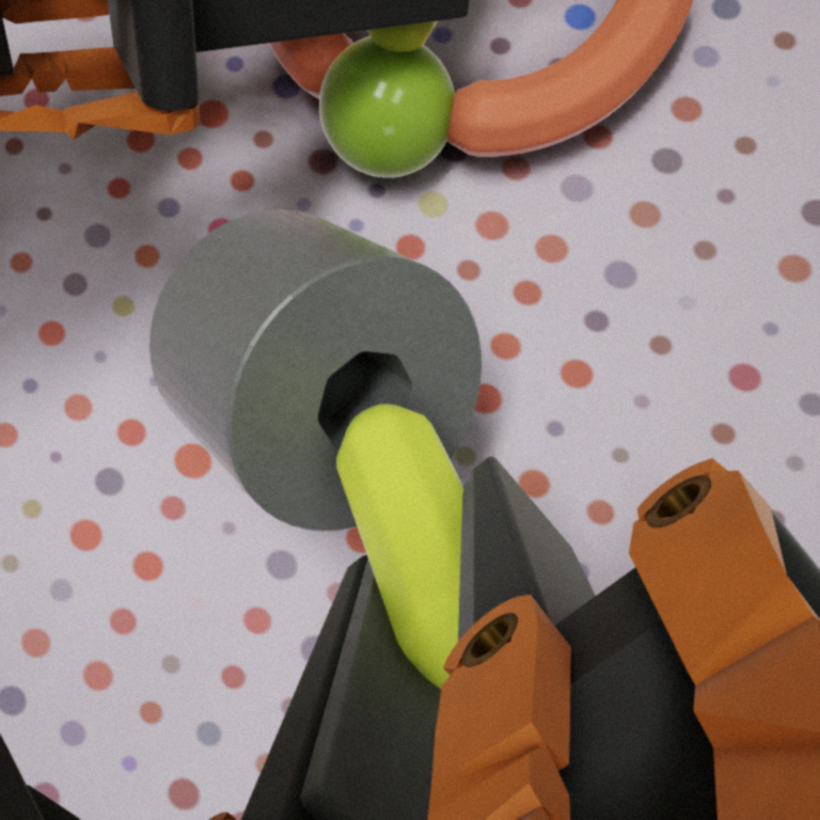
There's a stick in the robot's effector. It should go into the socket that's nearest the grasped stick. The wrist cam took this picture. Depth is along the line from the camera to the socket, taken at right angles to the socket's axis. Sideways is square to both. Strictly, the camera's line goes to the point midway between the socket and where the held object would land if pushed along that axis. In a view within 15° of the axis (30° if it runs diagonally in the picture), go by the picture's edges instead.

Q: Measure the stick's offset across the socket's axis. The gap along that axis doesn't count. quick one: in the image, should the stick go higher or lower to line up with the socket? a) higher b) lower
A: a
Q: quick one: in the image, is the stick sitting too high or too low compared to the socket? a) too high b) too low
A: b
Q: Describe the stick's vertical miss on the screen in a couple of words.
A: Too far down
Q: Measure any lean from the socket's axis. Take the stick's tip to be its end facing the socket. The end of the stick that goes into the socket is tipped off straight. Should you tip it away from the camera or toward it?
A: toward
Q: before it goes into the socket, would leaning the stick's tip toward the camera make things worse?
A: no
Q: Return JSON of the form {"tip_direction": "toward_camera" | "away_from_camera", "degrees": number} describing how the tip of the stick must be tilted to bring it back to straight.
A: {"tip_direction": "toward_camera", "degrees": 4}
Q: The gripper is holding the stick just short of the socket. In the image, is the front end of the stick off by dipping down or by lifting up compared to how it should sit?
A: up
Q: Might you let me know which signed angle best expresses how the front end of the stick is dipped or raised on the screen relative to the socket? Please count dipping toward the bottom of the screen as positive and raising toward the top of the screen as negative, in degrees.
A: -19°
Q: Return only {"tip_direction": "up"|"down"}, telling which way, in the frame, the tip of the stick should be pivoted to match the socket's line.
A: {"tip_direction": "down"}
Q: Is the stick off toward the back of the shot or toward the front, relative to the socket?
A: Toward the back
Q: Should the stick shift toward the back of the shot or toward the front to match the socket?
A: Toward the front
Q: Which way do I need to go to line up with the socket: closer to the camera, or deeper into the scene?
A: Closer to the camera.
